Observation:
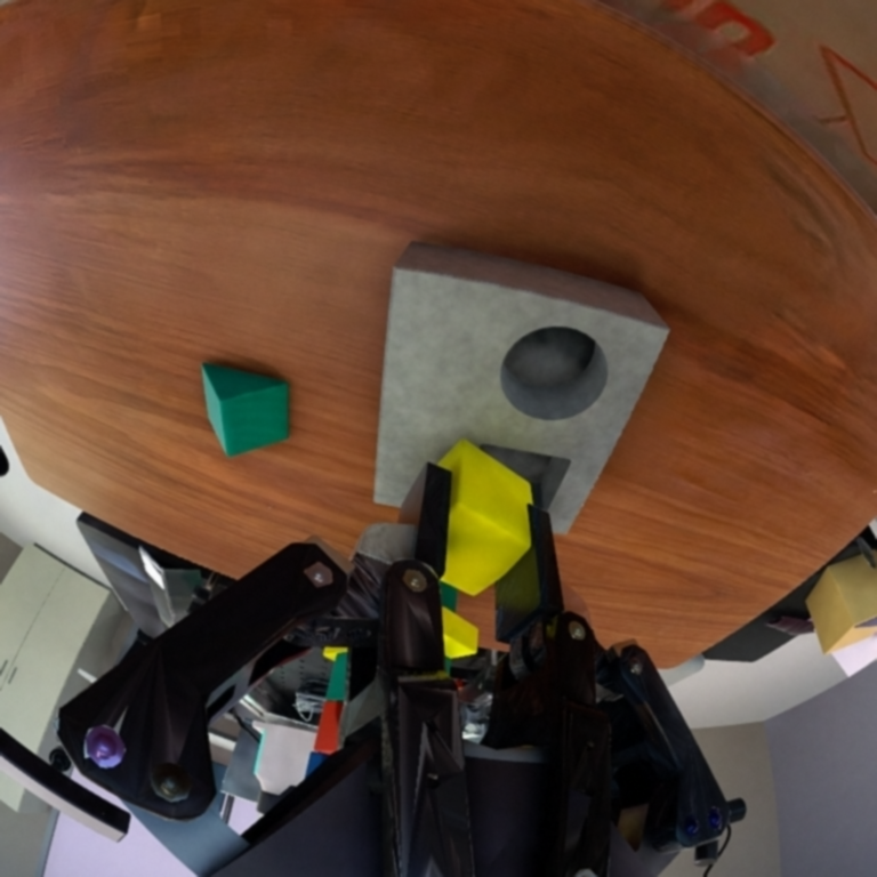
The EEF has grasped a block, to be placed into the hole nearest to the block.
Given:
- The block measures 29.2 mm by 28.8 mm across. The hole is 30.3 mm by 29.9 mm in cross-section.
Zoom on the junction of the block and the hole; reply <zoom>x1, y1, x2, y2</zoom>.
<zoom>350, 350, 670, 670</zoom>
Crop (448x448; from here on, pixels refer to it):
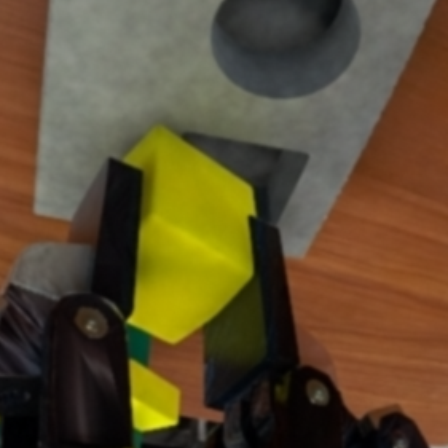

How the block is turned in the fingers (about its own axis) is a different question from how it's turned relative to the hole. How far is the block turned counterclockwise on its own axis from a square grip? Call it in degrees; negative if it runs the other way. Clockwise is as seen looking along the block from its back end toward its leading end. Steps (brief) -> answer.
Across its leading end, its midline runs from (118, 161) to (212, 221)
Square in the fingers, that would run from (112, 169) to (219, 215)
So it's rolled about 10° clockwise
So: -10

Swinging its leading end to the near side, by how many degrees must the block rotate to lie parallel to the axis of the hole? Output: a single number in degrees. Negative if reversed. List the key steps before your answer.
If it were straight, the block would be seen about 46° from end-on
It's seen about 40° from end-on
Its back end leans 46 - 40 = 6° to the near side, so its leading end points to the far side
So: 6

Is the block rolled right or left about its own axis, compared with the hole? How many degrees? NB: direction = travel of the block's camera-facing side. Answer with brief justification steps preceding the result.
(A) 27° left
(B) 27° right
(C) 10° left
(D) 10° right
Across its leading end, its midline runs from (118, 161) to (212, 221)
Matched to the hole, that would run from (107, 182) to (226, 202)
So it's rolled about 27° right
So: B

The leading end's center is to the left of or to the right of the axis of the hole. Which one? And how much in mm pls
left, 14.9 mm

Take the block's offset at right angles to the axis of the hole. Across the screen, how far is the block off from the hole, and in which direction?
14.9 mm to the left

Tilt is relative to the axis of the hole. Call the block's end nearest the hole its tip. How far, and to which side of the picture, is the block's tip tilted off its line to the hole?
2° to the left

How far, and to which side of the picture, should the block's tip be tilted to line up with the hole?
2° to the right

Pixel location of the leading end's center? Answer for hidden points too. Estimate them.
(167, 192)

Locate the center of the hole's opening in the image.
(230, 189)

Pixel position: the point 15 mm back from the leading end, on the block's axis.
(165, 237)

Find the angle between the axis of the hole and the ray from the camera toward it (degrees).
46°

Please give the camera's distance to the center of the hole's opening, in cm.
14.3 cm

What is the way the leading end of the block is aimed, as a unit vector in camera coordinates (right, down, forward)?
[0.08, -0.55, 0.83]

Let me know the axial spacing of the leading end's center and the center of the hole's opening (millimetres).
1.9 mm

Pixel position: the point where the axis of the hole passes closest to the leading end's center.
(230, 194)

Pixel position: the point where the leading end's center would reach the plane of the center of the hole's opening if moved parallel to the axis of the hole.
(167, 187)

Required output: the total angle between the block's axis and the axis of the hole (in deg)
6°
